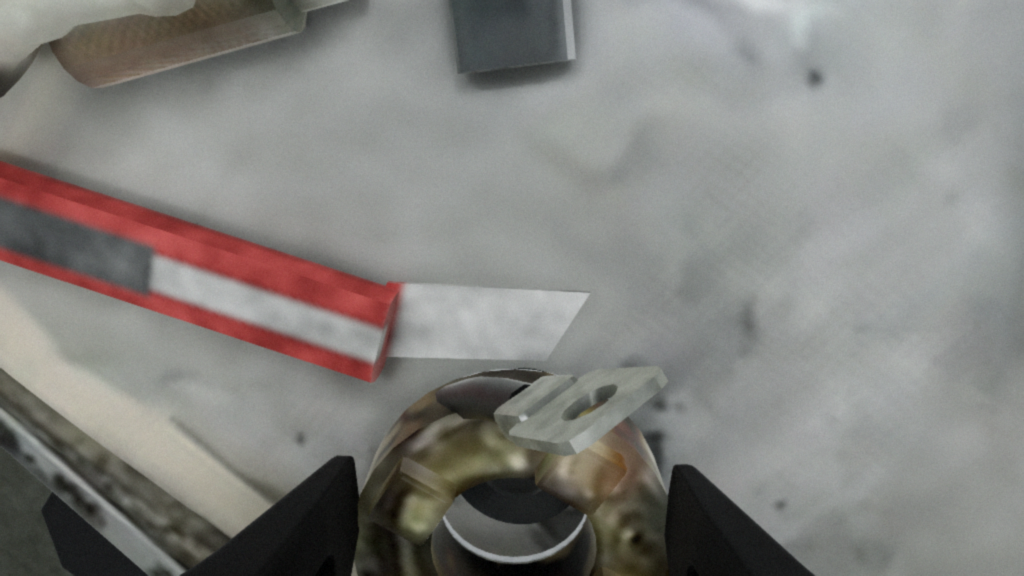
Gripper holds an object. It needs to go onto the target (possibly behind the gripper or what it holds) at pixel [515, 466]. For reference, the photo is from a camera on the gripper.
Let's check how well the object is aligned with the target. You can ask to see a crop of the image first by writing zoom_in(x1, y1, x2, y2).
zoom_in(280, 136, 720, 576)
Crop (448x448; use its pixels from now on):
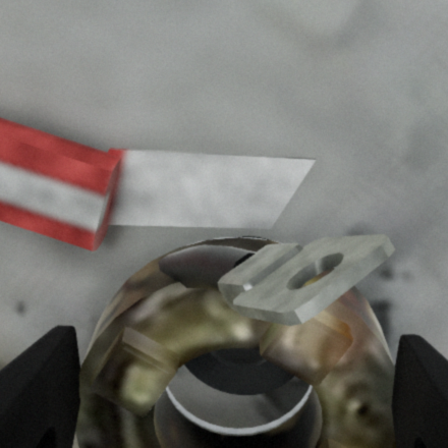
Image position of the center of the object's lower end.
[238, 365]
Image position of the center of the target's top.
[239, 336]
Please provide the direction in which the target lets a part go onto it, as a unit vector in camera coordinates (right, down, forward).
[0.13, -0.29, 0.95]
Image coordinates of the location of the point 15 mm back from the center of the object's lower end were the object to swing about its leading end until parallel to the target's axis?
[226, 419]
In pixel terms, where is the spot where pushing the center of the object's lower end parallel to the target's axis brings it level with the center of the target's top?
[240, 355]
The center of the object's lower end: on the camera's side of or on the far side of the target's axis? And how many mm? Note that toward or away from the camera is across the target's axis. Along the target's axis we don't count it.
4.0 mm to the far side
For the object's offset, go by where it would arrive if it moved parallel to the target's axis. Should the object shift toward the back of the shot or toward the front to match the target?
Toward the front
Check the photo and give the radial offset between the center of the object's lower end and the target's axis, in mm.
4.2
